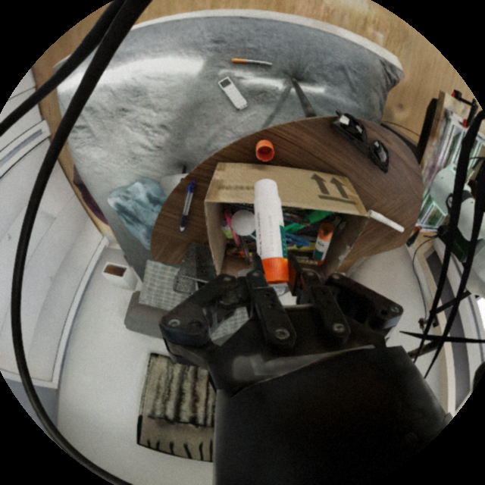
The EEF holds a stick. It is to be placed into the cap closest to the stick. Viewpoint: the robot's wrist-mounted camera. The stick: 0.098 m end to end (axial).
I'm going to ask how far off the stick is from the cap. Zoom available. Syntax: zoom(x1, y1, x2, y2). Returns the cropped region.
zoom(180, 110, 340, 270)
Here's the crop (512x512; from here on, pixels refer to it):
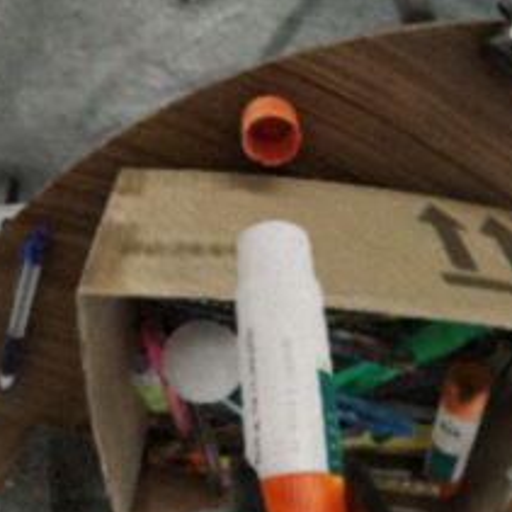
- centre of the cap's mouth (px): (271, 139)
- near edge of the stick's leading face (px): (270, 221)
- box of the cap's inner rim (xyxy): [245, 116, 298, 162]
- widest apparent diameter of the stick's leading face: 72 px
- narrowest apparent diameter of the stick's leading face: 42 px
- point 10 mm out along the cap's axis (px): (272, 148)
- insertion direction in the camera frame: [0.05, -0.77, 0.63]
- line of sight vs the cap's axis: 24°
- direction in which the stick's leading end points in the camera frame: [-0.03, -0.94, 0.34]
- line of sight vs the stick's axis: 54°
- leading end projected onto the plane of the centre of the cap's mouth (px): (262, 132)
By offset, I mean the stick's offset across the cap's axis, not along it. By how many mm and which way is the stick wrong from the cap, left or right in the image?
3.8 mm left
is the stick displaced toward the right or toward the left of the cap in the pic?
toward the left
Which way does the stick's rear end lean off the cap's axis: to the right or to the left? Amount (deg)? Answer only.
right, 1°
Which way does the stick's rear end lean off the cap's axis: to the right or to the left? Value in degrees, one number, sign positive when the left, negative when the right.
-1
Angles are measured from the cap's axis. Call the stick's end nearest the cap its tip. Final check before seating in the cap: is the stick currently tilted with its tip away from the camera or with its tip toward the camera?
It is tilted with its tip 20° toward the camera.
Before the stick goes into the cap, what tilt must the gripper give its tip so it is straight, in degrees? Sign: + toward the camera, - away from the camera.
-20°
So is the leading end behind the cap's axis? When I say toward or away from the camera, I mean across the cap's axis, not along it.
no
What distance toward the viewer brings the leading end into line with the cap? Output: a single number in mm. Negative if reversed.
-4.2
